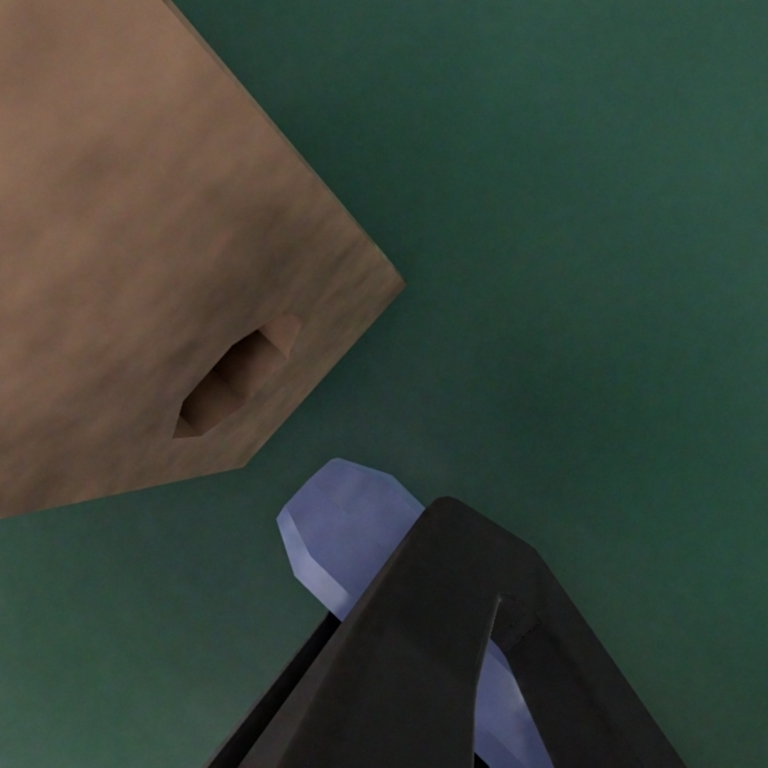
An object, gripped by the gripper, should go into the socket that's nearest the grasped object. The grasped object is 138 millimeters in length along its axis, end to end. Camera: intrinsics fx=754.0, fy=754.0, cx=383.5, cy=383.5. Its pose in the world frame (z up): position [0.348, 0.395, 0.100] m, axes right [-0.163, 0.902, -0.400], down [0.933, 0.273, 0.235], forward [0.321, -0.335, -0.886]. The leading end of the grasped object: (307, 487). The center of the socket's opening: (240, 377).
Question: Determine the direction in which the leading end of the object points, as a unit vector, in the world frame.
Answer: [-0.48, -0.88, 0.02]
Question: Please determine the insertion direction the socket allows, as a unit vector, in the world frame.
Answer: [-0.46, -0.89, 0.00]
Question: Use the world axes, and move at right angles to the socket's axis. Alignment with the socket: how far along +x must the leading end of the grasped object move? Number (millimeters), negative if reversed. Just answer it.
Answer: -8.3
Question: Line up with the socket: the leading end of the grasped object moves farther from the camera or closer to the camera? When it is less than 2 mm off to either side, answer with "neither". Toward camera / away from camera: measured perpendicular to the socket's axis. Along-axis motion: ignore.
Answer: closer
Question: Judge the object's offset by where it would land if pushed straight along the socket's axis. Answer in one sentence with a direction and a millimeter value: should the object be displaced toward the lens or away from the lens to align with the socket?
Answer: It should be displaced 11.3 mm toward the lens.
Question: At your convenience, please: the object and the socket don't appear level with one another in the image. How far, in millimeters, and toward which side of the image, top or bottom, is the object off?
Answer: Toward the bottom, 3.5 mm
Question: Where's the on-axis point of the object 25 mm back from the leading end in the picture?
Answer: (466, 643)
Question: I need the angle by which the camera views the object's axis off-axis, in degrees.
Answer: 84°
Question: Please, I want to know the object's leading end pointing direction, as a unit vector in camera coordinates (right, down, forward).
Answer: [-0.72, -0.68, 0.13]
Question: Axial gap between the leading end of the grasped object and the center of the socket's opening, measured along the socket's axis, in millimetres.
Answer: 11.7 mm
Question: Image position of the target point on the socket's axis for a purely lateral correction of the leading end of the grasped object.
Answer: (320, 454)
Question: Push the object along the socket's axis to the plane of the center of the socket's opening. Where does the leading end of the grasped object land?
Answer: (237, 418)
